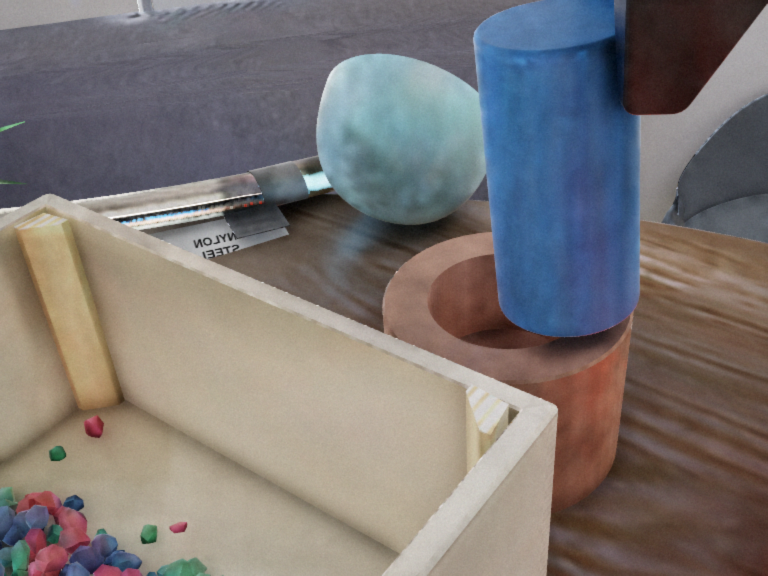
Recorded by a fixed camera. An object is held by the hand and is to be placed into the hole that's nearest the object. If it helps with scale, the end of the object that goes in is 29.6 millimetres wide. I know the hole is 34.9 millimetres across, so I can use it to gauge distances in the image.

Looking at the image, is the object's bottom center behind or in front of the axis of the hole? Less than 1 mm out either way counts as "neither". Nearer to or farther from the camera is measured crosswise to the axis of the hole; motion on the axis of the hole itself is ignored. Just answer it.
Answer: In front
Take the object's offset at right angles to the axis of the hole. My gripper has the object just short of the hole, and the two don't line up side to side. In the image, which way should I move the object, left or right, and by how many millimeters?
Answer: Left, 13 mm
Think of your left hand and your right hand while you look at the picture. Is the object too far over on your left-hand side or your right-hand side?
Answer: It's too far over on the right-hand side.
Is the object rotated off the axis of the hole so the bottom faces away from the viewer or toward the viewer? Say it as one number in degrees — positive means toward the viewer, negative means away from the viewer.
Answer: 2.6
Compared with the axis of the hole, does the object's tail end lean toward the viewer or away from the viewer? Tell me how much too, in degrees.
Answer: Away, 2.6 deg
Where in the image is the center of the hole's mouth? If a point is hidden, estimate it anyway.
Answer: (505, 298)
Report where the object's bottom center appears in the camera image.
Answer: (568, 297)
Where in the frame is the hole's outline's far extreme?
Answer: (509, 253)
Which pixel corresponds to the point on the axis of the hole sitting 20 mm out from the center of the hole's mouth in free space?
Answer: (507, 222)
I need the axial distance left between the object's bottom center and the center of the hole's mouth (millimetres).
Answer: 4 mm
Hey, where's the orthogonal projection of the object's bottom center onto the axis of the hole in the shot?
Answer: (506, 284)
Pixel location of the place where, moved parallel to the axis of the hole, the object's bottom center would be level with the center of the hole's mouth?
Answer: (567, 311)
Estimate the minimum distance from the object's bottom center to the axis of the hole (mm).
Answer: 14 mm
